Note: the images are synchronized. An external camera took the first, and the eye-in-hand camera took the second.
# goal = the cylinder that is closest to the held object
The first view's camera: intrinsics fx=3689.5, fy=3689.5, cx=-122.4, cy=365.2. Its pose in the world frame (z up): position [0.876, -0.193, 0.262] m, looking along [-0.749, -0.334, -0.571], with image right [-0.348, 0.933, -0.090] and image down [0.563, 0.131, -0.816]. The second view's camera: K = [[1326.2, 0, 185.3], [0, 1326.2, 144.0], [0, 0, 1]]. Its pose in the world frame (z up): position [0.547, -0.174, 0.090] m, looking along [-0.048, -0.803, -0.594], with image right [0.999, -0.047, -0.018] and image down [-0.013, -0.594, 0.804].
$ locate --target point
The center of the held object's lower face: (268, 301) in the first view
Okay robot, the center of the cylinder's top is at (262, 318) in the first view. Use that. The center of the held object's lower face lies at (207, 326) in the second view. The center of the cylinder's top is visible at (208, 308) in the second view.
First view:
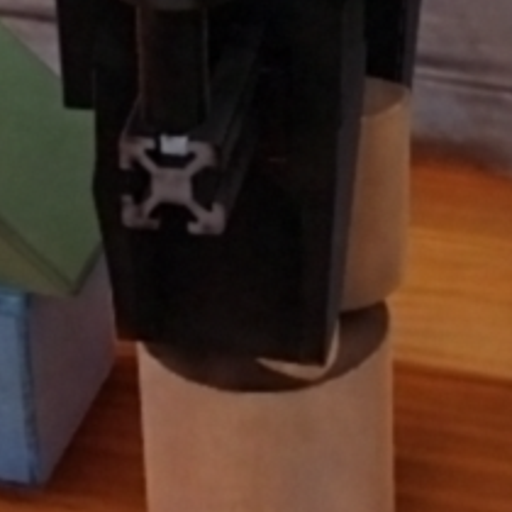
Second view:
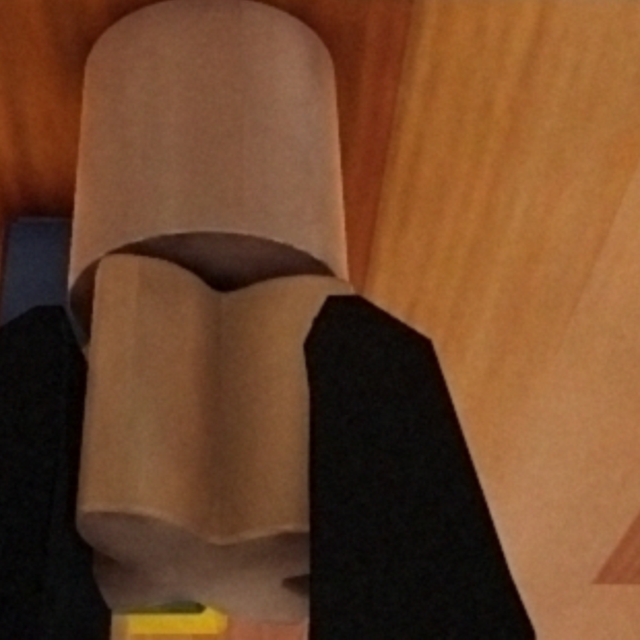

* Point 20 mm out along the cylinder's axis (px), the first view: (257, 169)
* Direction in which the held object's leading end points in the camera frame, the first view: [0.07, 0.82, 0.57]
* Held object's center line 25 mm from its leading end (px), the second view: (201, 572)
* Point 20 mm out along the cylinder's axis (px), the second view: (206, 496)
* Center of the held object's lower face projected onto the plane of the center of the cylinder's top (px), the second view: (207, 305)
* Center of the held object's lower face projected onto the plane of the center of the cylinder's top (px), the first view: (269, 319)
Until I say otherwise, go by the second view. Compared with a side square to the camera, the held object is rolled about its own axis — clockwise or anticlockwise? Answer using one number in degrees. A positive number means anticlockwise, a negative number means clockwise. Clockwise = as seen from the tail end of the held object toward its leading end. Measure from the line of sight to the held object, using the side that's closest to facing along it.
-9.7
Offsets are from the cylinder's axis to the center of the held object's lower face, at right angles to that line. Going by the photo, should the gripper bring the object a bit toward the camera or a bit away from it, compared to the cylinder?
A bit away from the camera, 1 mm.
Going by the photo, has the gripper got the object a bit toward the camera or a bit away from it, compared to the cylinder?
A bit toward the camera, 1 mm.
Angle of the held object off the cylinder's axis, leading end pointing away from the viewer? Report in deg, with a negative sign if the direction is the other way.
+1.2
